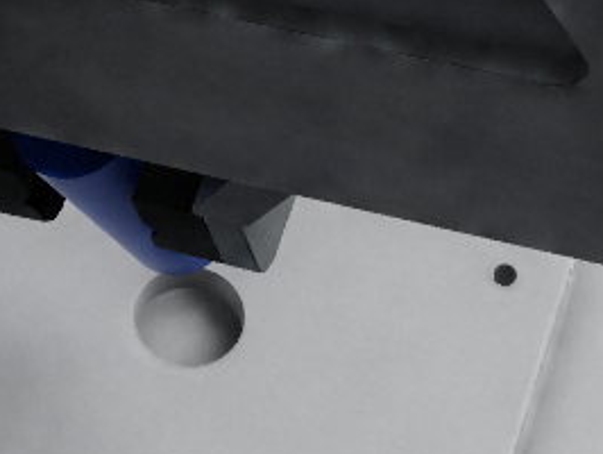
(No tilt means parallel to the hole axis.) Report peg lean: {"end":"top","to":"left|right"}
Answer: {"end":"top","to":"left"}
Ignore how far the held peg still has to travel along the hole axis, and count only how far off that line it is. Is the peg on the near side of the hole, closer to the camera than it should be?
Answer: Yes
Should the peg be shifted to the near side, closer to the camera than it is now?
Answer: No
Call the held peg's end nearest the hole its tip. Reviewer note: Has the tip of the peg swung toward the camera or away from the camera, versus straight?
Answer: The tip has swung 12° away from the camera.
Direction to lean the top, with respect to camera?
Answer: Away from the camera.
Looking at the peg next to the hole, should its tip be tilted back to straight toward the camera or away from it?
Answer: Its tip should be tilted back toward the camera.
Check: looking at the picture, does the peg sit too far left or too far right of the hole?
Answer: Too far left
